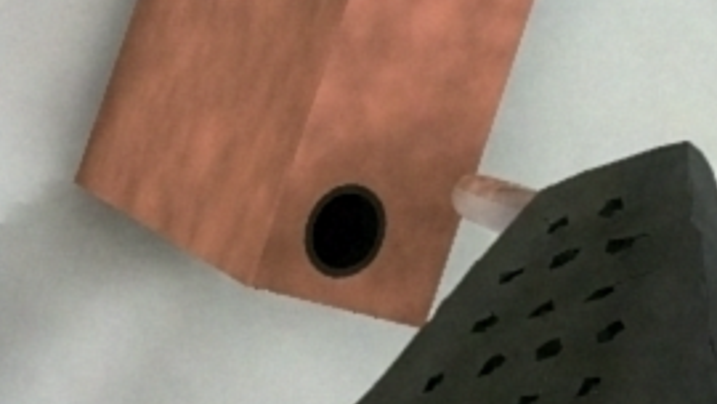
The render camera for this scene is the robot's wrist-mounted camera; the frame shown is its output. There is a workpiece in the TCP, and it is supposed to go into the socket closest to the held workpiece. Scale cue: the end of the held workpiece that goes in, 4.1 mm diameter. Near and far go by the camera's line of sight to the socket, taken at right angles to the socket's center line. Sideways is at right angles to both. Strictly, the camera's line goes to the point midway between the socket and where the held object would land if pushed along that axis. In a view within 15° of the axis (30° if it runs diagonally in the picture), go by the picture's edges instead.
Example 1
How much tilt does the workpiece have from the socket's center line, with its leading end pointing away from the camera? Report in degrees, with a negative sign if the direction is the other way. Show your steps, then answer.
Leading end at (464, 194)
10 mm back along its center line: (547, 218)
If it were straight, that would be at (540, 227)
The difference has a component of 2.4 px farther from the camera
At about 10.78 px/mm, that's 2.4 / 10.78 = 0.2 mm
Its rear end leans asin(0.2 / 10) = 1° that way, so its leading end points closer to the camera
=> -1
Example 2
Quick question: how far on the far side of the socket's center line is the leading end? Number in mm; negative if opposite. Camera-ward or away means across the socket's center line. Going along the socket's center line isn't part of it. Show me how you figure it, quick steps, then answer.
Leading end at (464, 194), socket at (345, 231)
Gap along the axis ≈ 9.8 mm
Pushed straight in, it lands at (398, 165)
Its miss has a component of 20.1 px farther from the camera
Scale that way ≈ 10.29 px/mm
Offset = 20.1 / 10.29 = 2.0 mm
=> +2.0
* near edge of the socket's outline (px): (316, 217)
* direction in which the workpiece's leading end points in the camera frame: [-0.58, -0.06, 0.81]
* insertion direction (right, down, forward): [-0.54, -0.12, 0.84]
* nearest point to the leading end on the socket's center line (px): (410, 263)
